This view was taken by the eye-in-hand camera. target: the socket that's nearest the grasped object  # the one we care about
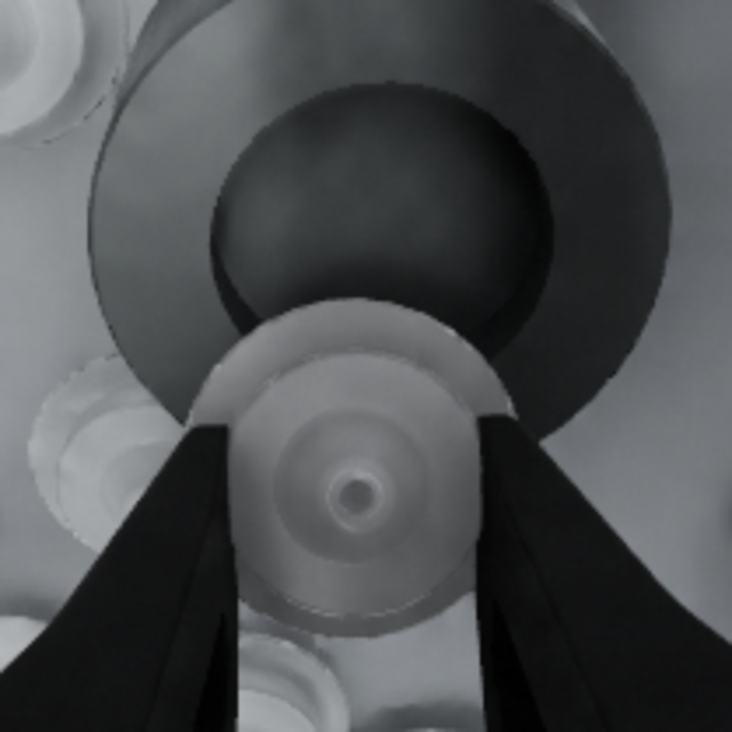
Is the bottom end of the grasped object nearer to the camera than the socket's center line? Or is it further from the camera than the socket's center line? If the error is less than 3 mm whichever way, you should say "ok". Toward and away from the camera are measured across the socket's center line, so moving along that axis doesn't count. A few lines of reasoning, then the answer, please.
Leading end at (352, 468), socket at (383, 248)
Gap along the axis ≈ 10.8 mm
Pushed straight in, it lands at (347, 403)
Its miss has a component of 149.5 px further from the camera
Scale that way ≈ 10.12 px/mm
Offset = 149.5 / 10.12 = 14.8 mm
=> further
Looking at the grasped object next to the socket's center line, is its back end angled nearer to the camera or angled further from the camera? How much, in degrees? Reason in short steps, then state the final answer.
If it were straight, the grasped object would be seen about 33° from end-on
It's seen about 11° from end-on
Its back end leans 33 - 11 = 22° nearer to the camera, so its leading end points further from the camera
=> nearer, 22 degrees
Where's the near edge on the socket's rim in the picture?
(366, 82)
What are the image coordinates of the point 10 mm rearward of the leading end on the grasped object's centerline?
(356, 492)
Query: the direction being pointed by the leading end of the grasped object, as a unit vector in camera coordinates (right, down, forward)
[-0.05, -0.07, 1.00]
